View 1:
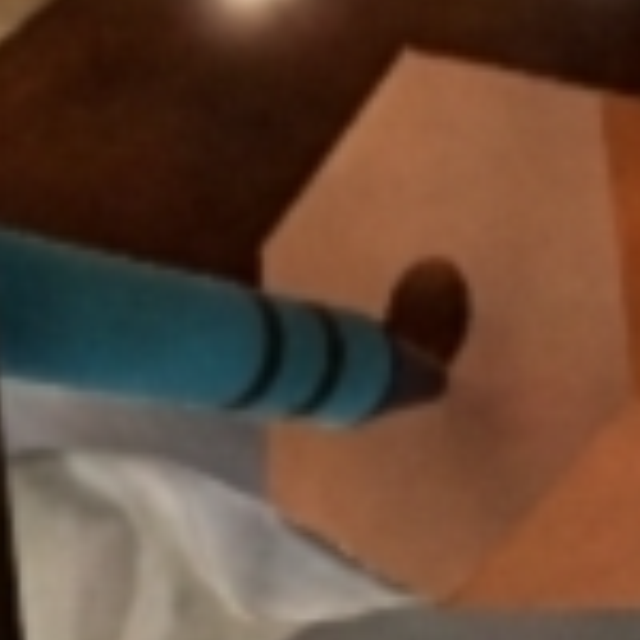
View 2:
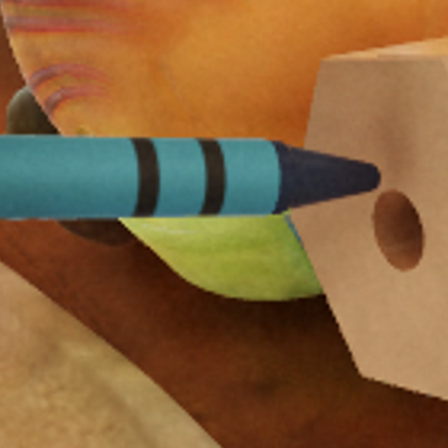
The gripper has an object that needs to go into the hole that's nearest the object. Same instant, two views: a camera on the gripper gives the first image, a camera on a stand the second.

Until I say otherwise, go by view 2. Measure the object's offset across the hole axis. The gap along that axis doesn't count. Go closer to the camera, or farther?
Farther.
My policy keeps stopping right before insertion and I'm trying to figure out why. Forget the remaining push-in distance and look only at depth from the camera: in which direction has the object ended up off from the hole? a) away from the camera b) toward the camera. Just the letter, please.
b
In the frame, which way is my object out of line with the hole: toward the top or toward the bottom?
top
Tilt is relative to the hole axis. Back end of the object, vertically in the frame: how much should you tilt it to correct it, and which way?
12°, down
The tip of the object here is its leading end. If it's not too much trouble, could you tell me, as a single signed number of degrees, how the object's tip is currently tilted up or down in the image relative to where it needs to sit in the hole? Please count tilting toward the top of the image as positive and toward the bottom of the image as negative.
-12°
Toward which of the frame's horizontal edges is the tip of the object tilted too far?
Toward the bottom edge
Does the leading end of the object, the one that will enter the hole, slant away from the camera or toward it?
toward
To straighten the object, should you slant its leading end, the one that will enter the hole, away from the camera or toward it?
away
